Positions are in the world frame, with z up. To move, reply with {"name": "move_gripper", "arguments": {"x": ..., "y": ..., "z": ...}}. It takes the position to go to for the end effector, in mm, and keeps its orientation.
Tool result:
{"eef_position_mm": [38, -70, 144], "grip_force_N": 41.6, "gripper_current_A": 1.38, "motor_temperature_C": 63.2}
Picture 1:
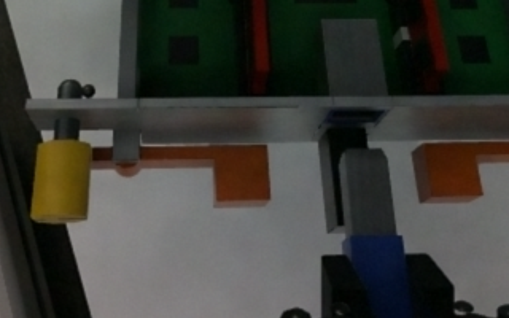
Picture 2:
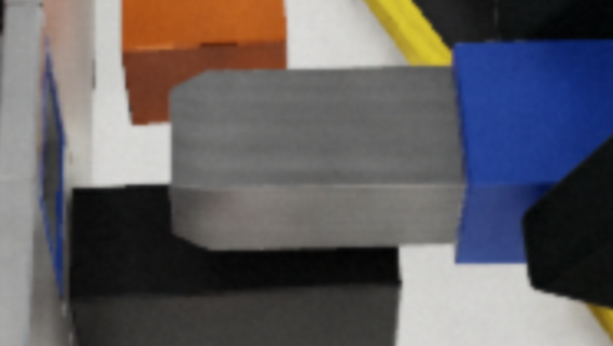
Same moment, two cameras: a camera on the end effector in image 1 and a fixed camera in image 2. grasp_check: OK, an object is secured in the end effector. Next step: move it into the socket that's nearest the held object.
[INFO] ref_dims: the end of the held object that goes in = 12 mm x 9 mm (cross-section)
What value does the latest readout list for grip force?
41.6 N

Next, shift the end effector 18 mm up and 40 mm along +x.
{"name": "move_gripper", "arguments": {"x": 78, "y": -70, "z": 162}}
